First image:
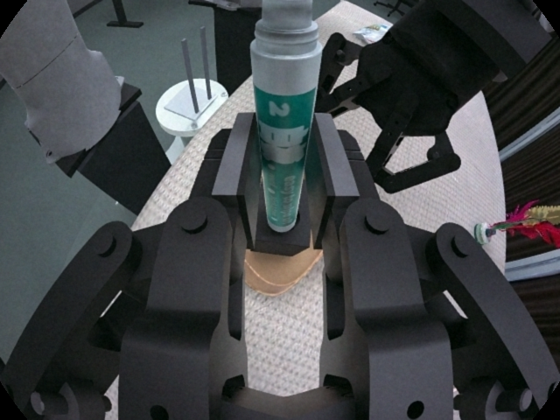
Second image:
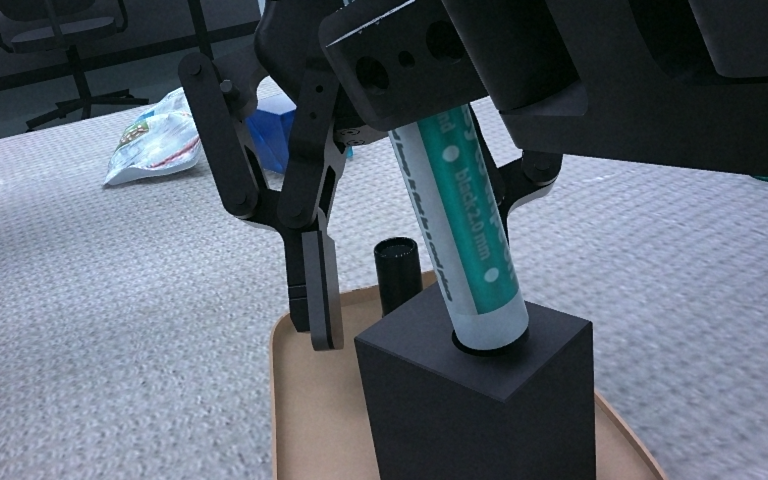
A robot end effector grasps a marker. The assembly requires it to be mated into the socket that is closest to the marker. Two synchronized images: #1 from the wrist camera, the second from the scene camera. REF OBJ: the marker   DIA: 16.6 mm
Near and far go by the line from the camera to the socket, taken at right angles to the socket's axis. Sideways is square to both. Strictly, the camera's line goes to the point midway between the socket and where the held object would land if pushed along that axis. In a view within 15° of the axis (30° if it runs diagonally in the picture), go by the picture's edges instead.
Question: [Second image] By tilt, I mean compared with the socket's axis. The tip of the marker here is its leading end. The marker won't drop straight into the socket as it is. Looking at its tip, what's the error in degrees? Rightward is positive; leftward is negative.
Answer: +10°

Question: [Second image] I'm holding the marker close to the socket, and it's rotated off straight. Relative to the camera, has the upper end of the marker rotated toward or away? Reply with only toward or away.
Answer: toward

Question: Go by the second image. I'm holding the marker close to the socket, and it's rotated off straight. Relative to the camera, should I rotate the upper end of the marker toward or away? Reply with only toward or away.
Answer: away

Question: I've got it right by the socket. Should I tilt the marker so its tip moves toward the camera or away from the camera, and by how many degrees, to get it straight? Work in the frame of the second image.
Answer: Tip toward the camera, 4°

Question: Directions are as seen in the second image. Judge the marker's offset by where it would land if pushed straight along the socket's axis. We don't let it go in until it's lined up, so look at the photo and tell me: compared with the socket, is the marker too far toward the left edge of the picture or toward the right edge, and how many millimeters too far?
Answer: Toward the right edge, 1 mm

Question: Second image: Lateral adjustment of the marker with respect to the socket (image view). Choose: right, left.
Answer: Left

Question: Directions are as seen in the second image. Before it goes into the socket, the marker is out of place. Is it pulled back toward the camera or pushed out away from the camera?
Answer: Pulled back

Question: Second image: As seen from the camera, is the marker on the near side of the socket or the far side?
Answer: near

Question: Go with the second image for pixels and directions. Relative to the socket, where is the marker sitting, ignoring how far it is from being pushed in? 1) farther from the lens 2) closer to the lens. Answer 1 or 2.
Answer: 2
